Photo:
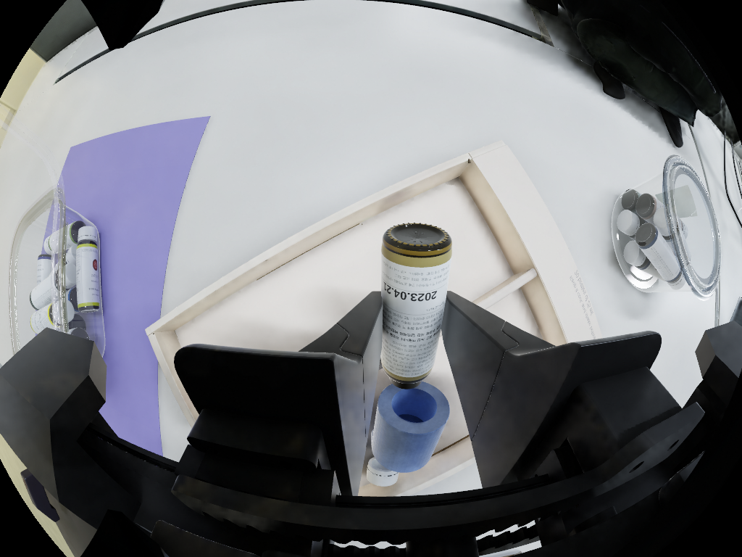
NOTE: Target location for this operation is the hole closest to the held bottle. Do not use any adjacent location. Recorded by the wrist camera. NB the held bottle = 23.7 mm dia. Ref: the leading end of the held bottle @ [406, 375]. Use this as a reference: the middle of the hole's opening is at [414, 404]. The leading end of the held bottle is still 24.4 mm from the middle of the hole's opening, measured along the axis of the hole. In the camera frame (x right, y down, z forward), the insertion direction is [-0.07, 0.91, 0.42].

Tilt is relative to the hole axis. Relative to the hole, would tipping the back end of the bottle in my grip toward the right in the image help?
Yes
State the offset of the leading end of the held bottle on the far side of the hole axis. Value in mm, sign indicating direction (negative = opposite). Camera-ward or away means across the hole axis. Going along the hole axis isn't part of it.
-4.9
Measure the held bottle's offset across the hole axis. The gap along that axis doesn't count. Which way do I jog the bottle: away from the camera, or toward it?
away
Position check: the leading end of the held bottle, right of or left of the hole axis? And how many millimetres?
7.5 mm left
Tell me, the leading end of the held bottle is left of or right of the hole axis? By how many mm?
7.5 mm left
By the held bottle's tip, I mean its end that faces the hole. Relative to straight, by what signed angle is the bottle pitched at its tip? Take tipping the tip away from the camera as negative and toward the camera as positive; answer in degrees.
-7.6°
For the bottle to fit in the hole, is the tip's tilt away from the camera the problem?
Yes
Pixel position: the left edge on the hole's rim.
[392, 399]
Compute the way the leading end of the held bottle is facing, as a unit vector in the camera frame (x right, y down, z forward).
[0.02, 0.86, 0.52]
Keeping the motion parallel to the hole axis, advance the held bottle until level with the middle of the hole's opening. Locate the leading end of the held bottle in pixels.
[398, 408]
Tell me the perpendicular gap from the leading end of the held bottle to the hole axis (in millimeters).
9.0
